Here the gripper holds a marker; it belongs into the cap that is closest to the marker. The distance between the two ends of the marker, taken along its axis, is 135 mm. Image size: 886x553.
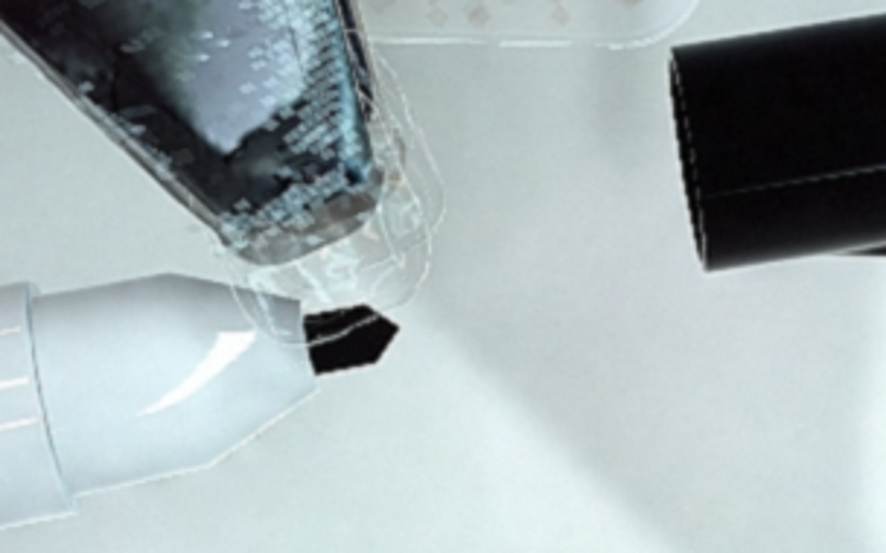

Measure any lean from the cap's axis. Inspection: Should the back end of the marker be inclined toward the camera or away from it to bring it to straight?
The back end should be inclined 6° toward the camera.
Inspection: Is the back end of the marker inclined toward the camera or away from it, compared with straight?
The back end is inclined 6° away from the camera.
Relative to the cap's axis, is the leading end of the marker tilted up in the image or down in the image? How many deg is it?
Up, 2°
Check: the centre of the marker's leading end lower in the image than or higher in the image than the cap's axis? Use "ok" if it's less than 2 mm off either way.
Lower
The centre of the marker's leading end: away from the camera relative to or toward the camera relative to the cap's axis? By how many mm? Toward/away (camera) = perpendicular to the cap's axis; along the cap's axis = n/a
Unclear from this view: probably between 5.0 mm toward and 9.0 mm away. I'd look again from closer, or from another side.
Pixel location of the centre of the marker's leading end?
[400, 327]
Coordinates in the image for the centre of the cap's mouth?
[686, 160]
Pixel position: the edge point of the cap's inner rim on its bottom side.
[702, 263]
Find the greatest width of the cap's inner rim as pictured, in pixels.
208 px
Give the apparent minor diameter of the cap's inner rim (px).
12 px
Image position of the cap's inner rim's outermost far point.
[680, 162]
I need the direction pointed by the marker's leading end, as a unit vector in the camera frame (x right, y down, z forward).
[0.98, -0.19, -0.04]
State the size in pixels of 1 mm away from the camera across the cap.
0.9
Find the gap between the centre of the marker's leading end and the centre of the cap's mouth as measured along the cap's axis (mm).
20.0 mm
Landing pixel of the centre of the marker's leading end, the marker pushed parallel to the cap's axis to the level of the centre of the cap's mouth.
[703, 279]
